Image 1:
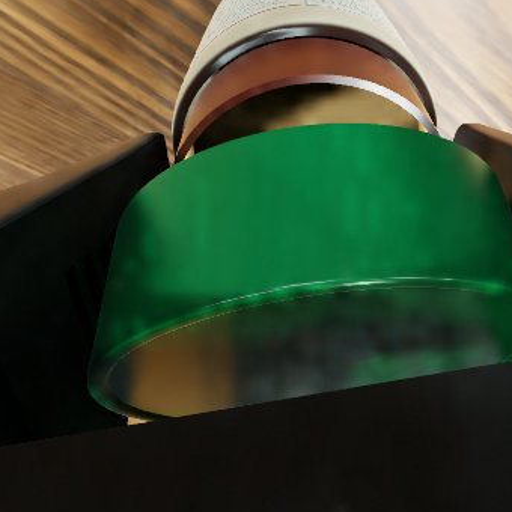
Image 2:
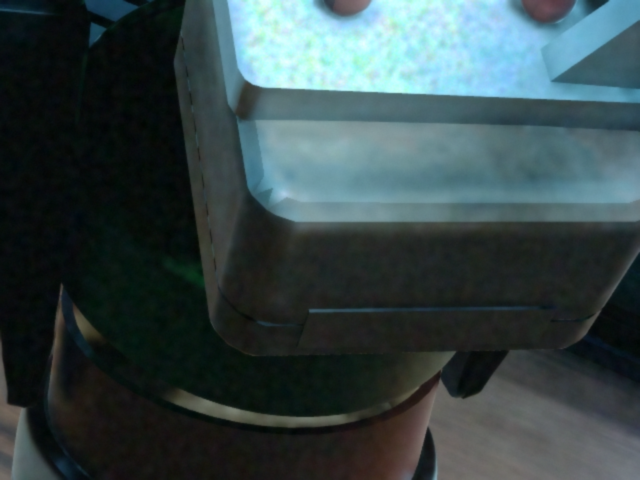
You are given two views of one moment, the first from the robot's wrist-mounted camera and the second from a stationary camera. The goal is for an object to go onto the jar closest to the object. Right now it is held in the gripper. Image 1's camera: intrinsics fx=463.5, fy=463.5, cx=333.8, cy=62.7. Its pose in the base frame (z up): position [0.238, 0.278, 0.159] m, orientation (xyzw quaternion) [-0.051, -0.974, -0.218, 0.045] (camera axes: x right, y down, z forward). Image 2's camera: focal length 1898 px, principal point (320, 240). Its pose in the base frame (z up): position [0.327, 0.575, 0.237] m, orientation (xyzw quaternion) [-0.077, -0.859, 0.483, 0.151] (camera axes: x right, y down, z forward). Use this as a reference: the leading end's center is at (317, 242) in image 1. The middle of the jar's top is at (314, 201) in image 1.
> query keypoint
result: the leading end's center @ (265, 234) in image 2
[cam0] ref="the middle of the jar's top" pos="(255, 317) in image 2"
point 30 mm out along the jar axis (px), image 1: (328, 338)
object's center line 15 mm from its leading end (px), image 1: (326, 333)
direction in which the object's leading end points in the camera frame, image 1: [-0.12, -0.68, 0.72]
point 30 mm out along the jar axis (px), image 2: (290, 145)
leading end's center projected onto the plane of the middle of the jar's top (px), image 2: (250, 309)
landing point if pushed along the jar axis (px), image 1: (312, 192)

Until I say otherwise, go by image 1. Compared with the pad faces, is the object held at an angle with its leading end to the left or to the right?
left

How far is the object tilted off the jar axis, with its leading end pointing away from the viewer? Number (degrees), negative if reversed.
-18

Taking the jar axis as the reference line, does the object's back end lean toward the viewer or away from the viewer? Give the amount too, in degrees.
away, 18 degrees

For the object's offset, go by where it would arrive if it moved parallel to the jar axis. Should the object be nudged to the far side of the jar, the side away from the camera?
Yes
